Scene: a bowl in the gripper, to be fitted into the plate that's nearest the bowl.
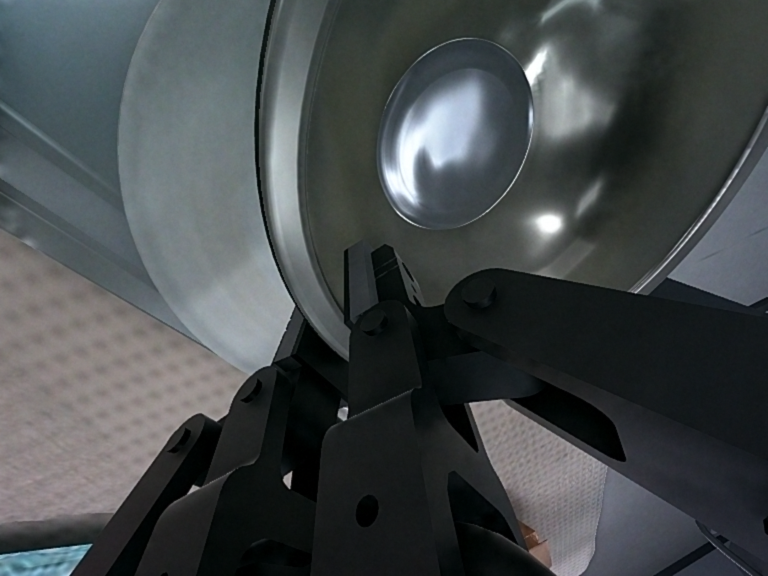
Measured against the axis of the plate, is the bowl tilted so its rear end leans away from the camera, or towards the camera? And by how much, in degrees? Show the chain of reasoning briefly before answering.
Leading end at [457, 147]
50 mm back along its center line: [561, 186]
If it were straight, that would be at [565, 153]
The difference has a component of 11.9 px away from the camera
At about 3.21 px/mm, that's 11.9 / 3.21 = 3.7 mm
Its rear end leans asin(3.7 / 50) = 4° that way, so its leading end points towards the camera
=> 4° away
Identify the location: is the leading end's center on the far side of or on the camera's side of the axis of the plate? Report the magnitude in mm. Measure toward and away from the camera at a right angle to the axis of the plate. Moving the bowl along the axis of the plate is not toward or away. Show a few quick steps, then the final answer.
Leading end at [457, 147], plate at [399, 220]
Gap along the axis ≈ 6.1 mm
Pushed straight in, it lands at [449, 147]
Its miss has a component of 24.3 px away from the camera
Scale that way ≈ 2.3 px/mm
Offset = 24.3 / 2.3 = 10.6 mm
=> 10.6 mm to the far side
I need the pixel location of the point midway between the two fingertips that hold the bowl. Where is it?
[354, 288]
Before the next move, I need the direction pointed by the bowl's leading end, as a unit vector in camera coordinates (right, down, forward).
[-0.32, -0.54, 0.78]
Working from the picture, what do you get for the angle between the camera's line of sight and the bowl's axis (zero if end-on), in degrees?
32
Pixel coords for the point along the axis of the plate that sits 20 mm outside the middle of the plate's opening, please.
[418, 233]
